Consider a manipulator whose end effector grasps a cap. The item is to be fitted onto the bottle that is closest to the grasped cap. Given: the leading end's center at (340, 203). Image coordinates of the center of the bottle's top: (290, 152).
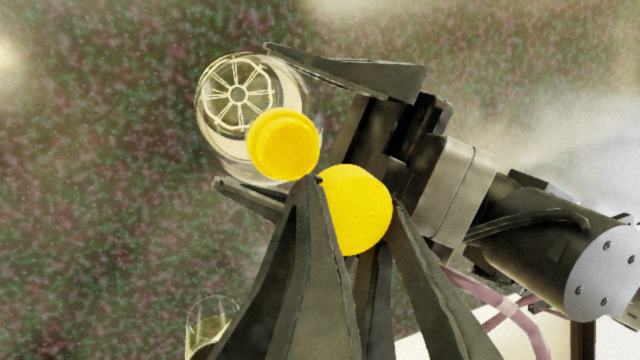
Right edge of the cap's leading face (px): (376, 198)
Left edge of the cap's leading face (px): (300, 208)
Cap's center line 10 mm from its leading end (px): (351, 214)
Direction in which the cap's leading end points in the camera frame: [-0.35, -0.34, 0.88]
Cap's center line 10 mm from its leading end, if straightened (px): (349, 213)
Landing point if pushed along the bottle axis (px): (316, 178)
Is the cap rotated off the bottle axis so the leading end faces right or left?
Left
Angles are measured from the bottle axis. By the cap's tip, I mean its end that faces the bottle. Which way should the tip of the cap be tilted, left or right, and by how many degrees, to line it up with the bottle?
Right, 4.6 degrees
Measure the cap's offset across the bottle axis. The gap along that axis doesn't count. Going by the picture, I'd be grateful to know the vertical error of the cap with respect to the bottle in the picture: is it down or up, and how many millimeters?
Down, 12.2 mm
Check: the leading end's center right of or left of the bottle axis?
Right
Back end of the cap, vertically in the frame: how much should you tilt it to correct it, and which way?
4.0°, up
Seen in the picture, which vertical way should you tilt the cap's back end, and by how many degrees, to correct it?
Up, 4.0°
